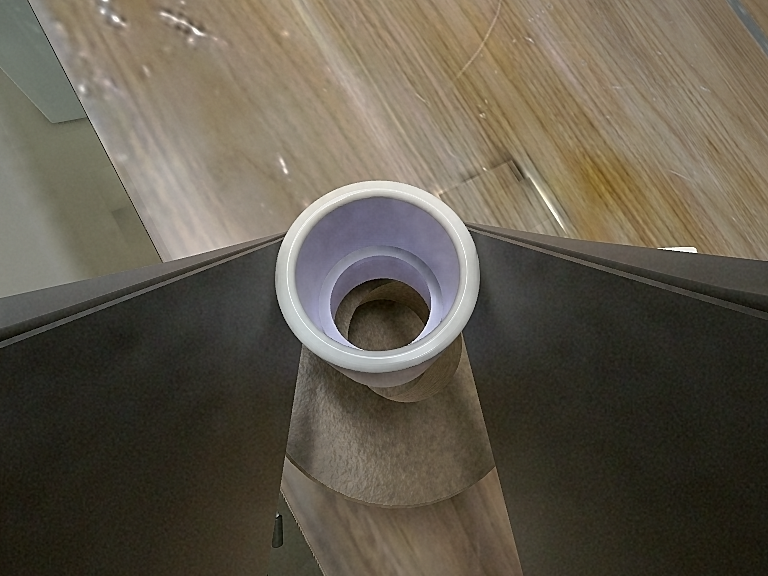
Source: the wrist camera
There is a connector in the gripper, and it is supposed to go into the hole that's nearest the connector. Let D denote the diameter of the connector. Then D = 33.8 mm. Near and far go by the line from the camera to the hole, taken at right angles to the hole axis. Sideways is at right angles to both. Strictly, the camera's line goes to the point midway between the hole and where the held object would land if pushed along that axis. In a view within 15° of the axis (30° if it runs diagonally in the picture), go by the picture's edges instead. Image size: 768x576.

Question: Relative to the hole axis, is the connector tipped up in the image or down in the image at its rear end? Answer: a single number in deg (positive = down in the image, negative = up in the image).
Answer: -10
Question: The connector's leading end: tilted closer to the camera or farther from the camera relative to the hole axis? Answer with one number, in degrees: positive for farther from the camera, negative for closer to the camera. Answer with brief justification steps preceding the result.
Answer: Leading end at [382, 325]
30 mm back along its center line: [379, 292]
If it were straight, that would be at [419, 304]
The difference has a component of 30.2 px closer to the camera
At about 4.72 px/mm, that's 30.2 / 4.72 = 6.4 mm
Its rear end leans asin(6.4 / 30) = 12° that way, so its leading end points farther from the camera
=> 12
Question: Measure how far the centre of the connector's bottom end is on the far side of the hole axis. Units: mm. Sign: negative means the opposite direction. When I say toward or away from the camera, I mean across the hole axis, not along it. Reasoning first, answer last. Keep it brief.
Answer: Leading end at [382, 325], hole at [407, 339]
Gap along the axis ≈ 4.5 mm
Pushed straight in, it lands at [379, 327]
Its miss has a component of 20.9 px closer to the camera
Scale that way ≈ 3.28 px/mm
Offset = 20.9 / 3.28 = 6.4 mm
=> -6.4
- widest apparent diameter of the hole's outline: 121 px
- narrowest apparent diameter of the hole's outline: 113 px
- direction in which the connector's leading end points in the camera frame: [0.02, 0.31, 0.95]
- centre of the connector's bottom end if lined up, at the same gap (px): [412, 337]
